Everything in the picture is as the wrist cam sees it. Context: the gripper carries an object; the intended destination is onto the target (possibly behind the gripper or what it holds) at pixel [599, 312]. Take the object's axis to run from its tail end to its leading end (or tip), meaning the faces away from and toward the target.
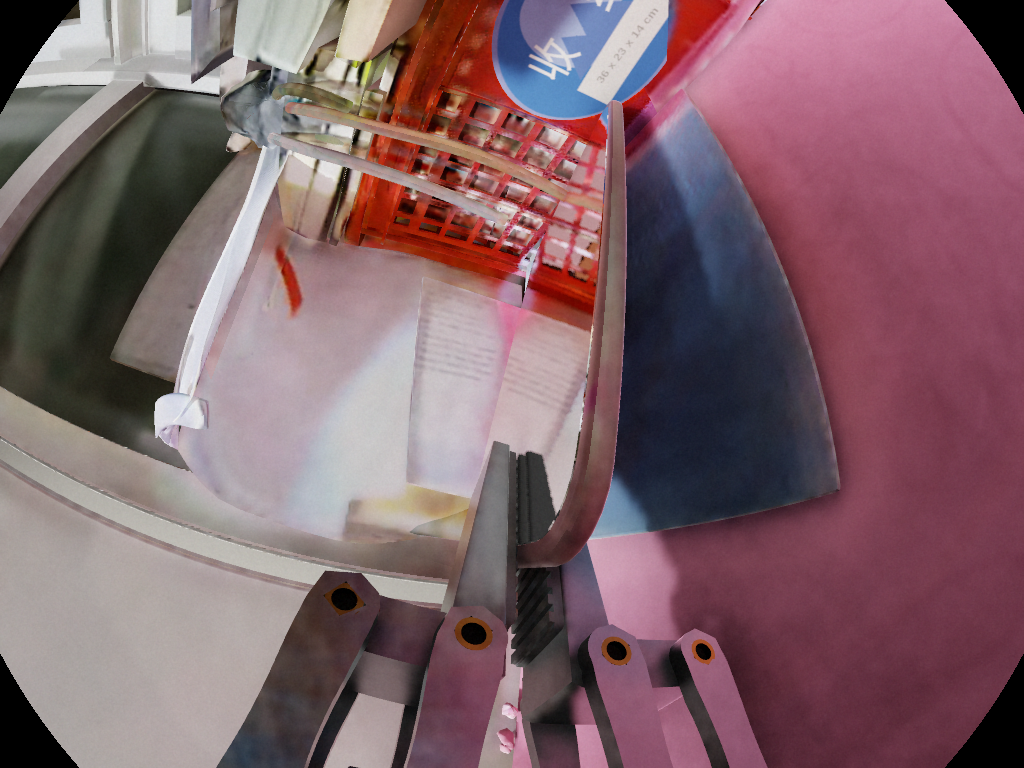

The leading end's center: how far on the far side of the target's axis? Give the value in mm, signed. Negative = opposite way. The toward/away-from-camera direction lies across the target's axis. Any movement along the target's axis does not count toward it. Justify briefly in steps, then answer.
Leading end at [554, 314], target at [599, 312]
Gap along the axis ≈ 23.4 mm
Pushed straight on, it lands at [602, 333]
Its miss has a component of 9.6 px closer to the camera
Scale that way ≈ 1.19 px/mm
Offset = 9.6 / 1.19 = 8.1 mm
Answer: -8.1
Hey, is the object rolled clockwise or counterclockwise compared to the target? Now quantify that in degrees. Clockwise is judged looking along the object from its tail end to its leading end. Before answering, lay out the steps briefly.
Across its leading end, its midline runs from [503, 569] to [576, 188]
Matched to the target, that would run from [501, 569] to [577, 186]
So it's rolled about 1° counterclockwise
Answer: counterclockwise, 1°
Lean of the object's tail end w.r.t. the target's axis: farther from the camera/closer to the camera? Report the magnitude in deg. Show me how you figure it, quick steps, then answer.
If it were straight, the object would be seen about 66° from end-on
It's seen about 80° from end-on
Its tail end leans 80 - 66 = 14° farther from the camera, so its leading end points closer to the camera
Answer: farther, 14°
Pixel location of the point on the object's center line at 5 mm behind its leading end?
[542, 310]
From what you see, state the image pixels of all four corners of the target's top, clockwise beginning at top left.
[680, 84], [839, 494], [502, 544], [525, 266]
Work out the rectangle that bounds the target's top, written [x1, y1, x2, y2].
[502, 84, 839, 544]
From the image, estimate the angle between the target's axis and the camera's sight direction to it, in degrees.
60°
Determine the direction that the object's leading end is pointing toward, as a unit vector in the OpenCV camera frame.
[0.94, 0.30, 0.14]
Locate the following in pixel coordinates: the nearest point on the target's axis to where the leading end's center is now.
[553, 294]
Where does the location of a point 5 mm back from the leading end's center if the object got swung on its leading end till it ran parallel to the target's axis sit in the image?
[543, 310]
